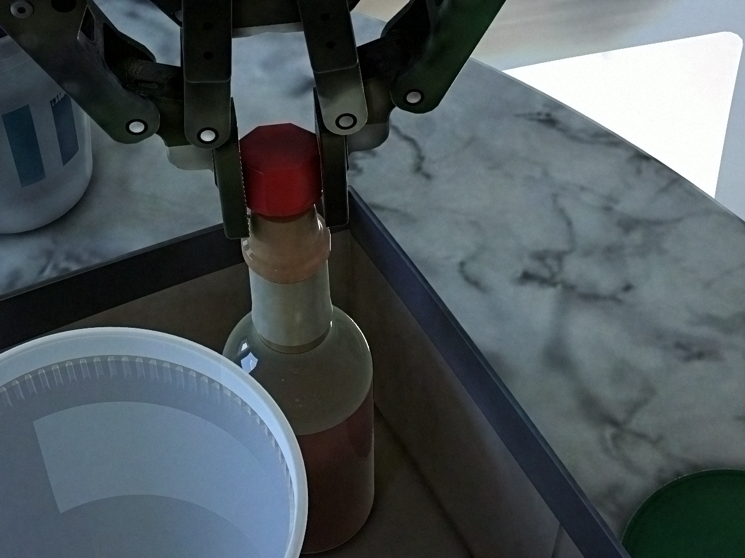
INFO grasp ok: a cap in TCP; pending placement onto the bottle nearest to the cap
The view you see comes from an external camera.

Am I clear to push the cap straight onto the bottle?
Not yet. Swing the cap's upper end 13° to the near side, pivoting on its leading end. Then guide it straight on.
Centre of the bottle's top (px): (282, 198)
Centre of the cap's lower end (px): (281, 190)
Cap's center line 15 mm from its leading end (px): (277, 147)
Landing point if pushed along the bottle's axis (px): (282, 198)
